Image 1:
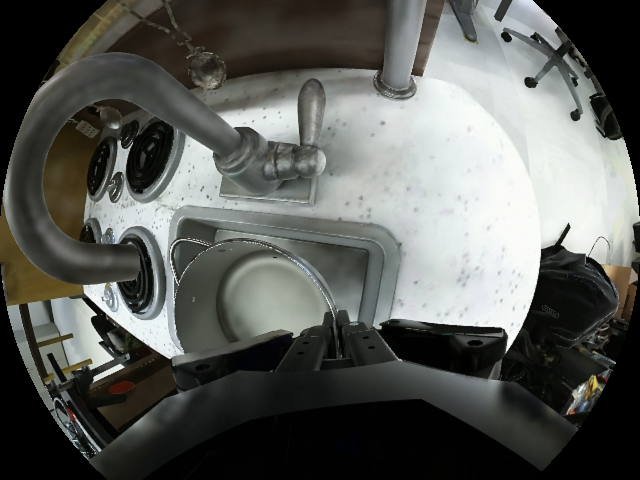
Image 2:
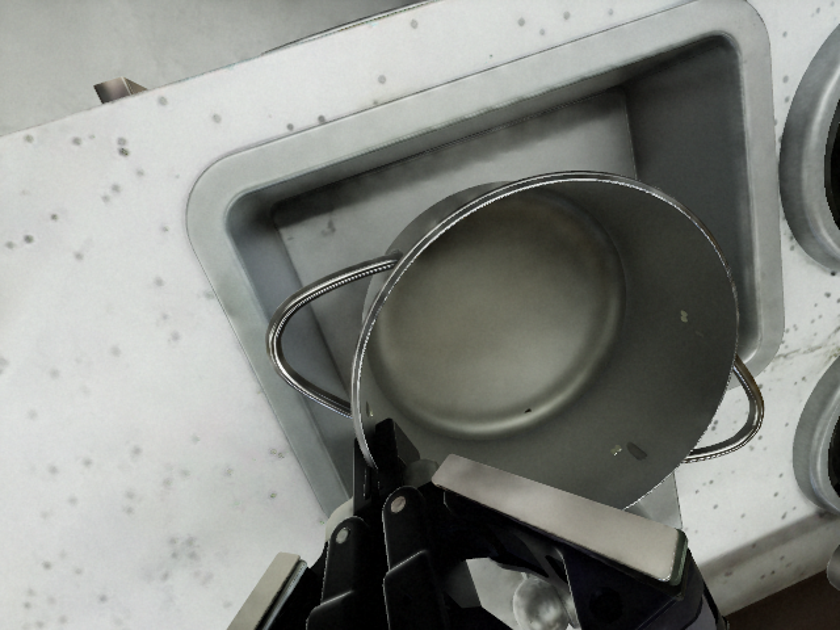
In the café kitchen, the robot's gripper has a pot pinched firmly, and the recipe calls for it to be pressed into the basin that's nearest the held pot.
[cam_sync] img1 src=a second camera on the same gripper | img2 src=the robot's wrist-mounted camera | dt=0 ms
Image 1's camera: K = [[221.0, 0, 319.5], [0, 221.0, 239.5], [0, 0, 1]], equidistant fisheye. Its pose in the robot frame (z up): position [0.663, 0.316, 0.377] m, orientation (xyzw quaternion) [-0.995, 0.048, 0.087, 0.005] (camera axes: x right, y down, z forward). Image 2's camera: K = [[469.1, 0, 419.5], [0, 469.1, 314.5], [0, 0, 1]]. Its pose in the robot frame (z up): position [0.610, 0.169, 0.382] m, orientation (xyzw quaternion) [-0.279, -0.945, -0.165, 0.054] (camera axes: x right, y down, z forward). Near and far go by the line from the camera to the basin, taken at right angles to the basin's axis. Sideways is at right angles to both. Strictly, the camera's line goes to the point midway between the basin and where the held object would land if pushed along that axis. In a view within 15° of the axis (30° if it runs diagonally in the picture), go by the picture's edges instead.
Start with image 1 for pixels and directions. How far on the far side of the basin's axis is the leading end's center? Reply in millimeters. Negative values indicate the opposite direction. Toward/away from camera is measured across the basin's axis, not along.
-18
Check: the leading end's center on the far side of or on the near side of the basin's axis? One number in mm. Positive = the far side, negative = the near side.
-18
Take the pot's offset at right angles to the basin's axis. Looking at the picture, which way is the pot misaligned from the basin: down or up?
Down
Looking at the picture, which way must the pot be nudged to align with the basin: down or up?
Up
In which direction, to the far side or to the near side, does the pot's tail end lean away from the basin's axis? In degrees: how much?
near side, 4 degrees
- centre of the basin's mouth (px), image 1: [253, 307]
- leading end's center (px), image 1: [272, 312]
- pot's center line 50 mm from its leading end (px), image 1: [250, 330]
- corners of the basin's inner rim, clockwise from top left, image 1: [178, 215], [386, 242], [354, 396], [176, 340]
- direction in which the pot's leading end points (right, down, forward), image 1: [0.13, 0.04, 0.99]
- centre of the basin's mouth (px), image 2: [535, 293]
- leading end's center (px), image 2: [495, 318]
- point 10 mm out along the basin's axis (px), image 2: [545, 298]
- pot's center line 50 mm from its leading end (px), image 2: [541, 368]
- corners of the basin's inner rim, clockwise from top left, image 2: [214, 204], [739, 26], [763, 355], [361, 521]
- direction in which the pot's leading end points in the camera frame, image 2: [-0.17, -0.34, 0.93]
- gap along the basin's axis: 5 mm
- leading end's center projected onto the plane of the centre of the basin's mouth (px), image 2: [491, 315]
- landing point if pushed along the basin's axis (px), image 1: [274, 310]
